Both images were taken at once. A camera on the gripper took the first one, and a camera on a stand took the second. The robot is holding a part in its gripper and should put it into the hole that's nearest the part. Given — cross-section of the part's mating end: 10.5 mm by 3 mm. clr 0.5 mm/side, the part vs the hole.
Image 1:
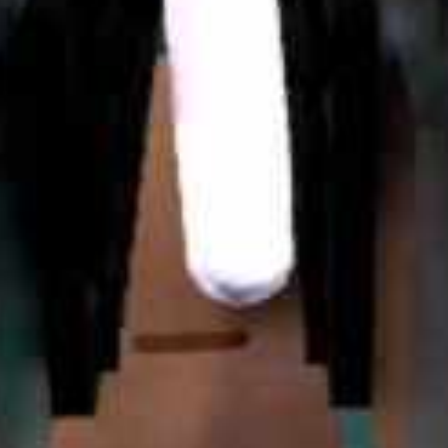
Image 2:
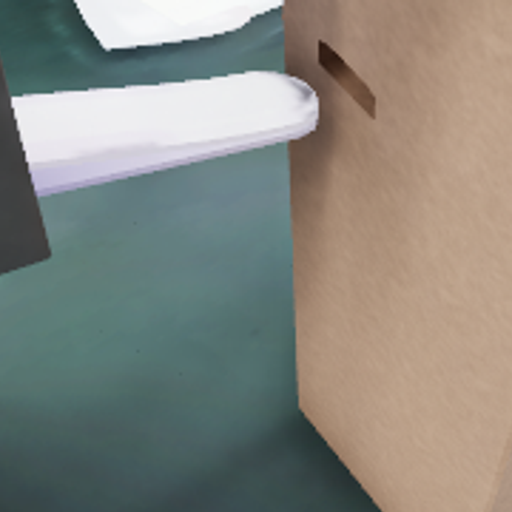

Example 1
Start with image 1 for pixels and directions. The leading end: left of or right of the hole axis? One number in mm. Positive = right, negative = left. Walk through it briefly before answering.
Leading end at (242, 296), hole at (190, 342)
Gap along the axis ≈ 1.6 mm
Pushed straight in, it lands at (243, 310)
Its miss has a component of 54.8 px right
Scale that way ≈ 10.08 px/mm
Offset = 54.8 / 10.08 = 5.4 mm
=> 5.4
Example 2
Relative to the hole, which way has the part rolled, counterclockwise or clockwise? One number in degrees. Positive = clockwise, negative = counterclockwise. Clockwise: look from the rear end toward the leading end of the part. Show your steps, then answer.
Across its leading end, its midline runs from (205, 299) to (279, 293)
Matched to the hole, that would run from (205, 298) to (279, 294)
So it's rolled about 2° counterclockwise
=> -2
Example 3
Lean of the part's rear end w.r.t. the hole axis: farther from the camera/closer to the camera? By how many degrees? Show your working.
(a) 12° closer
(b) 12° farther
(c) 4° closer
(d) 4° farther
If it were straight, the part would be seen about 63° from end-on
It's seen about 51° from end-on
Its rear end leans 63 - 51 = 12° closer to the camera, so its leading end points farther from the camera
=> a
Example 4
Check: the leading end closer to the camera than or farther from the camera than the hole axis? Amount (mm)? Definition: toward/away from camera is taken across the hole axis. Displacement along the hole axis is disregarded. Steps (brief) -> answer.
Image 1: leading end at (242, 296), hole at (190, 342)
Image 2: leading end at (309, 96), hole at (346, 77)
Let g be the gap along the axis, d the offset away from image 1's camera, and s the offset to the right in image 1
s ≈ 5.4 mm
In image 1 it looks 4.1 mm out along the axis: 0.87 g + 0.48 d - 0.01 s = 4.1
In image 2 it looks 0.7 mm across the axis (down is positive): 0.75 d - 0.66 s = 0.7
Solving: g = 1.6 mm, d = 5.7 mm
=> 5.7 mm farther
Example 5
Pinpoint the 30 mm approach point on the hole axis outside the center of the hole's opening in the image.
(169, 50)
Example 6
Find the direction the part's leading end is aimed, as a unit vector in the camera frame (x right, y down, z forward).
[0.04, 0.84, 0.54]
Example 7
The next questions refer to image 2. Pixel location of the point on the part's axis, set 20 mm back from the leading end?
(152, 122)
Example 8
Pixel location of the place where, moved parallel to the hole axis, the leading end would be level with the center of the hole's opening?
(321, 92)
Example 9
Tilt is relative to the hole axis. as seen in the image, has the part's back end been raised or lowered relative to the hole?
it's been raised.
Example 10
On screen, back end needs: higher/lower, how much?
Lower, 8°
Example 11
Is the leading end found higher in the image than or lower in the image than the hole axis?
lower
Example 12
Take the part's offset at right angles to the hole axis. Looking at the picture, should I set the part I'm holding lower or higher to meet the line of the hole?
higher
